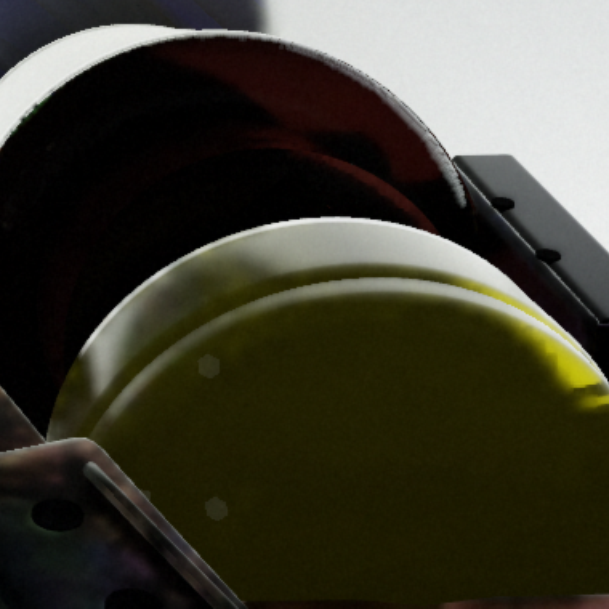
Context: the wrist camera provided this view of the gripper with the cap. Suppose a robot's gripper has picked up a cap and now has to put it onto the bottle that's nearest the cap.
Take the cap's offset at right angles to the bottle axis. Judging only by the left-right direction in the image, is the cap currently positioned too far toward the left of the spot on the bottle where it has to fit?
No
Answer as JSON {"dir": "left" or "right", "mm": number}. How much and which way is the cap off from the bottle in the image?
{"dir": "right", "mm": 1.5}
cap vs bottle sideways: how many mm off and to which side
1.5 mm, right
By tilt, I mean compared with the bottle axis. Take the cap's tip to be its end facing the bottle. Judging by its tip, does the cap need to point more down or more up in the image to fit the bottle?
down
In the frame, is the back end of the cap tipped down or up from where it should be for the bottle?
down
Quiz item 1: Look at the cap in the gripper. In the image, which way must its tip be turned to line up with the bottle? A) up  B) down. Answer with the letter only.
B
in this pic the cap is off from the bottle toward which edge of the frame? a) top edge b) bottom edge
b
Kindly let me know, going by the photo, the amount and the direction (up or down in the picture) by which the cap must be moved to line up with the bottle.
Up, 6.6 mm
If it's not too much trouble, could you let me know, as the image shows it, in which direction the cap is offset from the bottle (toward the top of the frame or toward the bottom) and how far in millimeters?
Toward the bottom of the frame, 6.6 mm
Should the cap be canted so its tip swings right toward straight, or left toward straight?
Right
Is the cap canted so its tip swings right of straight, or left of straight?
Left
